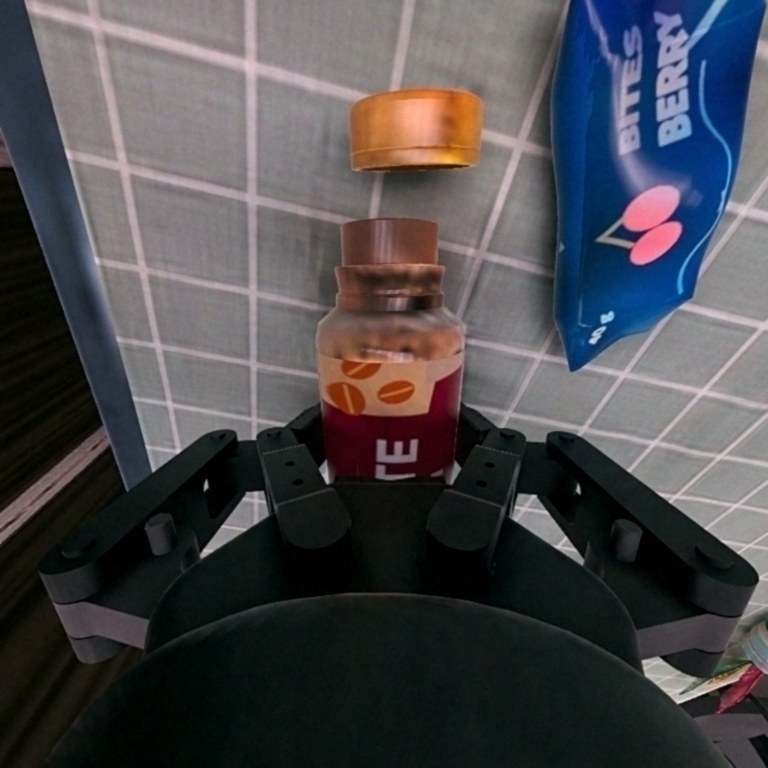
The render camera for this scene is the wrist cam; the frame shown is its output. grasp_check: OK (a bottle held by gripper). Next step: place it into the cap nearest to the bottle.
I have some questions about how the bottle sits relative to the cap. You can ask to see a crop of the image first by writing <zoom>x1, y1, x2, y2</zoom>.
<zoom>130, 90, 540, 500</zoom>
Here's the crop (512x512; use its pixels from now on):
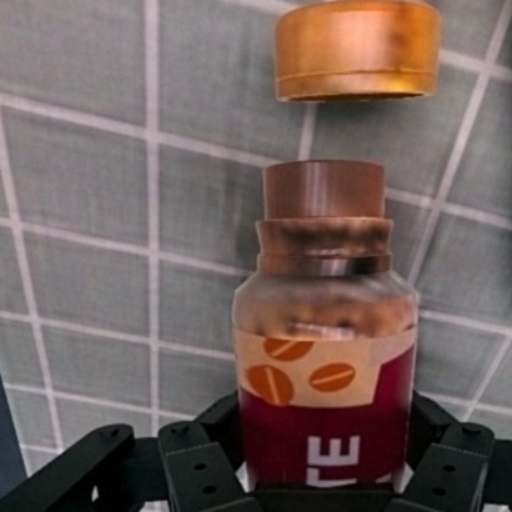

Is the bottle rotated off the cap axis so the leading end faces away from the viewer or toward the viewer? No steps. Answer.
Away

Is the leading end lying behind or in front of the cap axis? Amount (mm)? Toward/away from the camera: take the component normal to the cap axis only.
Unclear from this view: probably between 14.0 mm in front and 6.0 mm behind. I'd look again from closer, or from another side.

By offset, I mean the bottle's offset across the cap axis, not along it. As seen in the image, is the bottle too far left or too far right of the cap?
Too far left

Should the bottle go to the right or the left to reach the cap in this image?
The right

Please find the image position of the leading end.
(324, 169)

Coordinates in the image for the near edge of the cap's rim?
(357, 93)

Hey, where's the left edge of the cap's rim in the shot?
(285, 99)

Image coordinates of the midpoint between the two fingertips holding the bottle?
(325, 406)

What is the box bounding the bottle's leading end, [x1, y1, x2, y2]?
[262, 159, 385, 177]

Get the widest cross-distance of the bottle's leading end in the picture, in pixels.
123 px

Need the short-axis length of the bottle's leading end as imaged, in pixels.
19 px

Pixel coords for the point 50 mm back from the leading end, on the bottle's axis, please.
(324, 348)

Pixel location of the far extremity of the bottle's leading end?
(325, 177)

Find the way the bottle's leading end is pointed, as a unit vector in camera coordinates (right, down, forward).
[-0.01, -0.95, -0.33]

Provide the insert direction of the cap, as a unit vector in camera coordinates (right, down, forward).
[-0.03, -0.85, -0.53]

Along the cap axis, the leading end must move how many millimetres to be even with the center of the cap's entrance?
15.8 mm

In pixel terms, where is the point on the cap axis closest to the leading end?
(353, 169)
